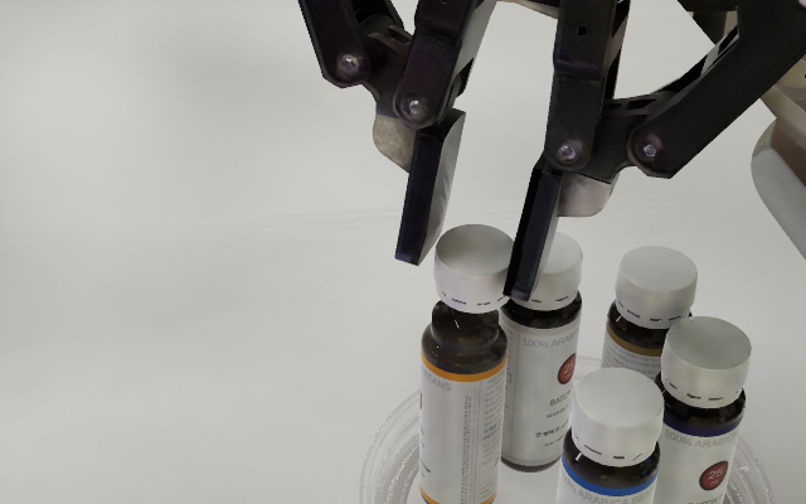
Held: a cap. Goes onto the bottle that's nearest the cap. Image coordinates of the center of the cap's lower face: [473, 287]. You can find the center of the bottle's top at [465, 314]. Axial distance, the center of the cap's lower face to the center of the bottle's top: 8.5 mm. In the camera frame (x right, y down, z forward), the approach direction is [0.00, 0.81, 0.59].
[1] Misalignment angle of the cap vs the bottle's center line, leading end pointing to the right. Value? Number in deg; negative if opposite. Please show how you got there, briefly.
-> Leading end at [473, 287]
10 mm back along its center line: [475, 258]
If it were straight, that would be at [475, 257]
The difference has a component of 0.5 px to the right
At about 3.82 px/mm, that's 0.5 / 3.82 = 0.1 mm
Its tail end leans asin(0.1 / 10) = 1° that way, so its leading end points to the left
Final answer: -1
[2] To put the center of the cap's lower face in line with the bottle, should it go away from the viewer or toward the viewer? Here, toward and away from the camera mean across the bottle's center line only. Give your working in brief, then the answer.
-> Leading end at [473, 287], bottle at [465, 314]
Gap along the axis ≈ 8.5 mm
Pushed straight on, it lands at [472, 311]
Its miss has a component of 2.8 px away from the viewer
Scale that way ≈ 2.33 px/mm
Offset = 2.8 / 2.33 = 1.2 mm
Final answer: Toward
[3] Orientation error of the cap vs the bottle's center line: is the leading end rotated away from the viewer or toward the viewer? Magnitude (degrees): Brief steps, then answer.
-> Leading end at [473, 287]
10 mm back along its center line: [475, 258]
If it were straight, that would be at [475, 257]
The difference has a component of 1.7 px toward the viewer
At about 2.26 px/mm, that's 1.7 / 2.26 = 0.8 mm
Its tail end leans asin(0.8 / 10) = 5° that way, so its leading end points away from the viewer
Final answer: 5° away
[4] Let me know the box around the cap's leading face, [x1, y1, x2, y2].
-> [435, 261, 512, 313]
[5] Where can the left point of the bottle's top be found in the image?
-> [431, 312]
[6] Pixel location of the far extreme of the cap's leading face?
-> [474, 261]
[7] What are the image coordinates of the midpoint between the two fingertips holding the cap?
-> [472, 266]
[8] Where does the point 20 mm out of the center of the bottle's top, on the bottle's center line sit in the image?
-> [467, 254]
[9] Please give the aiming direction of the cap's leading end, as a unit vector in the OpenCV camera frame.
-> [-0.01, 0.76, 0.65]
